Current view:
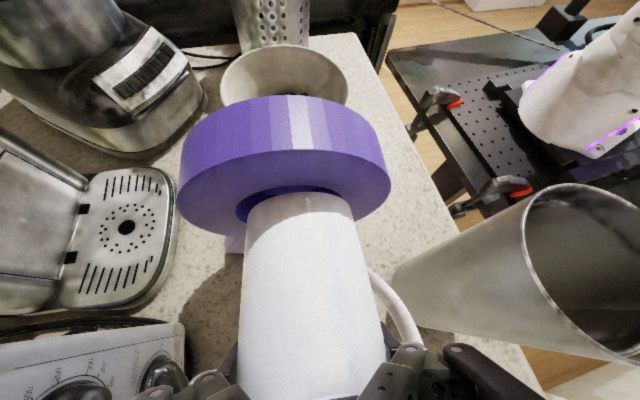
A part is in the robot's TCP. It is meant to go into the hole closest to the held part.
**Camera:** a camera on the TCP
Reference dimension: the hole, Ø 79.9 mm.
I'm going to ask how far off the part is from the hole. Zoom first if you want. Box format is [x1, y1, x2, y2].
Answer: [100, 10, 490, 400]
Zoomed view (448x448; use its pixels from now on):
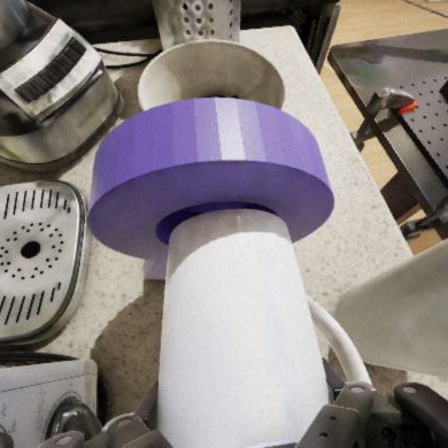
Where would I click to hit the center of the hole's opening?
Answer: (219, 230)
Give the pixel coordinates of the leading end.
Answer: (229, 232)
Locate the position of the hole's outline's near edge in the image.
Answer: (215, 201)
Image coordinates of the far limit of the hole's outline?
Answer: (222, 249)
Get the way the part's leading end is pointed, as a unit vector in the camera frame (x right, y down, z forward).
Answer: [-0.12, -0.91, 0.41]
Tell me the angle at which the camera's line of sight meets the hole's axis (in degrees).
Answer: 67.8
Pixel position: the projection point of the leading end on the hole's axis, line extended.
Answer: (220, 237)
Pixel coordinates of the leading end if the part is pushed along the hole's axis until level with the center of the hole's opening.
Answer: (228, 225)
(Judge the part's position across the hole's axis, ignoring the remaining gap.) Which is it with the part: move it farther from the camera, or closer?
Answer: Move it farther from the camera, 7.0 mm.
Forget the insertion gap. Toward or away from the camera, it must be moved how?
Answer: Away from the camera
